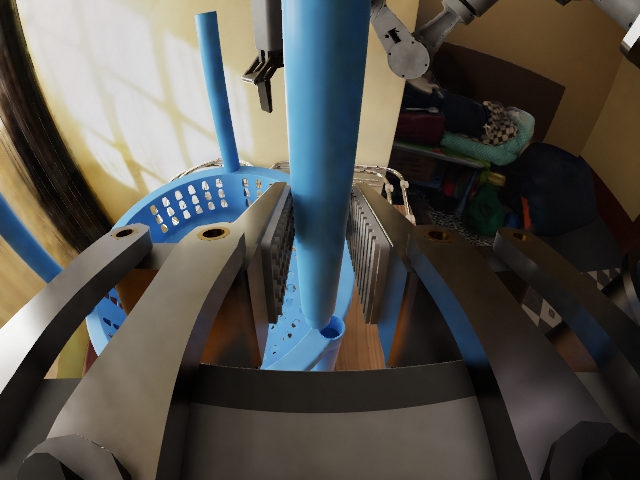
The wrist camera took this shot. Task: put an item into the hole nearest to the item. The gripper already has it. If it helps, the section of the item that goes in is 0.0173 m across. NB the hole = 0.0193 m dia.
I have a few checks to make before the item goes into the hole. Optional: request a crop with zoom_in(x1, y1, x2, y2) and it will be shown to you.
zoom_in(260, 260, 360, 360)
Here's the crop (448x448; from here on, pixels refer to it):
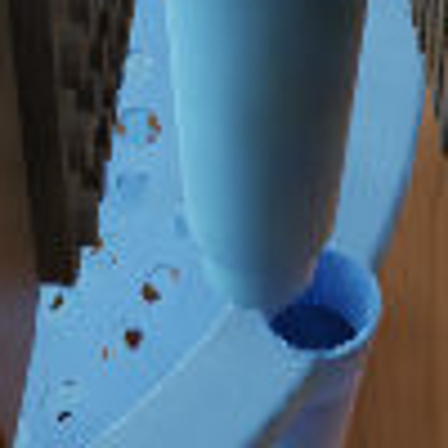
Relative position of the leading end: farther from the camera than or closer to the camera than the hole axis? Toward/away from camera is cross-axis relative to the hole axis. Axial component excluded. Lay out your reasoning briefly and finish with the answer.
Leading end at (259, 260), hole at (317, 299)
Gap along the axis ≈ 29.2 mm
Pushed straight in, it lands at (258, 327)
Its miss has a component of 31.7 px closer to the camera
Scale that way ≈ 5.26 px/mm
Offset = 31.7 / 5.26 = 6.0 mm
Answer: Closer
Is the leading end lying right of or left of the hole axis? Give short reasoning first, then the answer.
Leading end at (259, 260), hole at (317, 299)
Gap along the axis ≈ 29.2 mm
Pushed straight in, it lands at (258, 327)
Its miss has a component of 56.4 px left
Scale that way ≈ 5.74 px/mm
Offset = 56.4 / 5.74 = 9.8 mm
Answer: Left
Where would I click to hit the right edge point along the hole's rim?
(372, 303)
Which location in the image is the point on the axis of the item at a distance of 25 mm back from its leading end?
(261, 188)
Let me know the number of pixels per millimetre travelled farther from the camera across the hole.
5.2
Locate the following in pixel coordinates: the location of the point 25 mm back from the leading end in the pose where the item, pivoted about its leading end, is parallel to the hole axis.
(261, 188)
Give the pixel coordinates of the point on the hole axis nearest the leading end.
(326, 230)
